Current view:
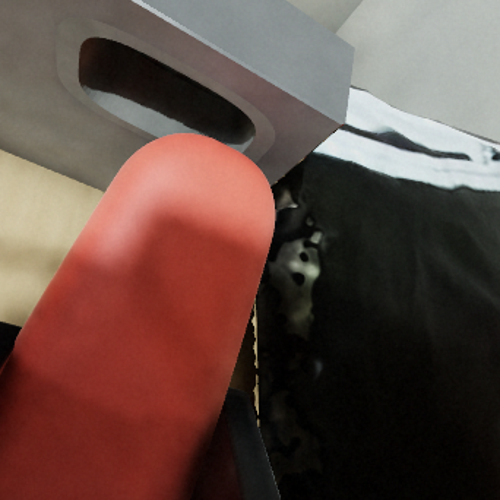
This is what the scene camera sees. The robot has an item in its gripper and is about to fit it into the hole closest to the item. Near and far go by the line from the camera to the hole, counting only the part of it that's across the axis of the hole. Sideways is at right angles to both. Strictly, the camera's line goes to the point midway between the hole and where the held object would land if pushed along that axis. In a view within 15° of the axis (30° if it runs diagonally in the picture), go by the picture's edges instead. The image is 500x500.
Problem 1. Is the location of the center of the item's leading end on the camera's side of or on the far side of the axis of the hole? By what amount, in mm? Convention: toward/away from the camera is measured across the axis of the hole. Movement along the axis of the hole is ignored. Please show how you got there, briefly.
Leading end at (222, 150), hole at (168, 109)
Gap along the axis ≈ 3.8 mm
Pushed straight in, it lands at (226, 138)
Its miss has a component of 2.2 px away from the camera
Scale that way ≈ 2.85 px/mm
Offset = 2.2 / 2.85 = 0.8 mm
Answer: Far side, 0.8 mm
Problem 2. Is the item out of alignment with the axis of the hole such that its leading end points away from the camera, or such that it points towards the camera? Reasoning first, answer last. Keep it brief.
If it were straight, the item would be seen about 53° from end-on
It's seen about 71° from end-on
Its rear end leans 71 - 53 = 18° away from the camera, so its leading end points towards the camera
Answer: Towards
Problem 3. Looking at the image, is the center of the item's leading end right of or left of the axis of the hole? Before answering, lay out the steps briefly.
Leading end at (222, 150), hole at (168, 109)
Gap along the axis ≈ 3.8 mm
Pushed straight in, it lands at (226, 138)
Its miss has a component of 64.4 px right
Scale that way ≈ 4.63 px/mm
Offset = 64.4 / 4.63 = 13.9 mm
Answer: Right
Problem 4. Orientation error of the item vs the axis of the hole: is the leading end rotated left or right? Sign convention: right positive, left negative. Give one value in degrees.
2
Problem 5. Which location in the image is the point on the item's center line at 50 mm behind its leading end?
(122, 378)
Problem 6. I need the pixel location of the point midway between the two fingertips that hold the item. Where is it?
(111, 396)
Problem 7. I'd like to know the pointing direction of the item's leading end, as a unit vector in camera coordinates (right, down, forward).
[0.35, -0.91, 0.24]
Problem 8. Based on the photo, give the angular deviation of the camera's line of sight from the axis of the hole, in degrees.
51°
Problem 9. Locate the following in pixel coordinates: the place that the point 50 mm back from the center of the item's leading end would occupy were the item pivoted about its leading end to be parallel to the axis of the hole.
(136, 398)
